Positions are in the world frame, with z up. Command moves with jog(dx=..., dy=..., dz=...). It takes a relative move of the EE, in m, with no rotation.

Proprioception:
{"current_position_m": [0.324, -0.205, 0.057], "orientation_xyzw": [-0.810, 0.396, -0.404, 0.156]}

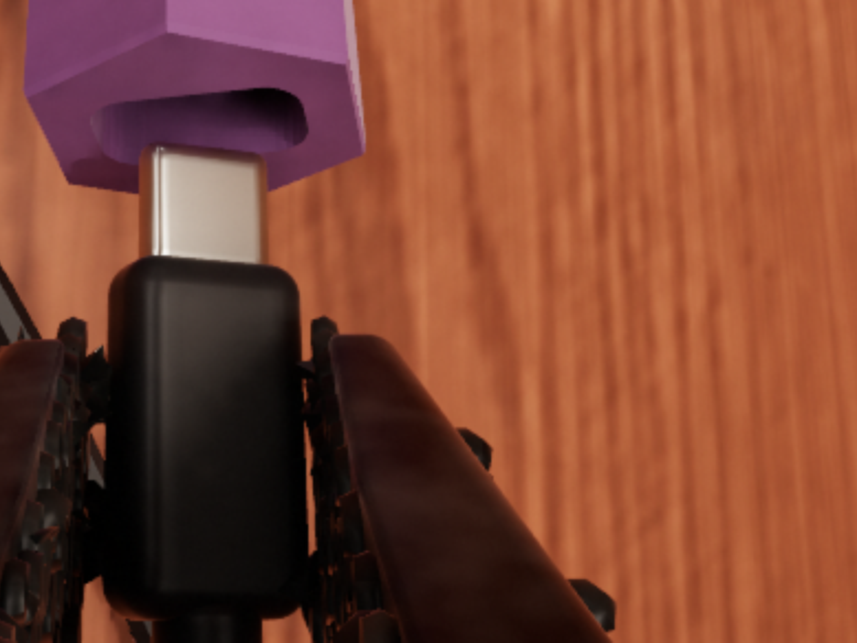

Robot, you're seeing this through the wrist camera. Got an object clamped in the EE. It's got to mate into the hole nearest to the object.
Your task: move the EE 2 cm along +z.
jog(dx=0.000, dy=0.000, dz=0.020)
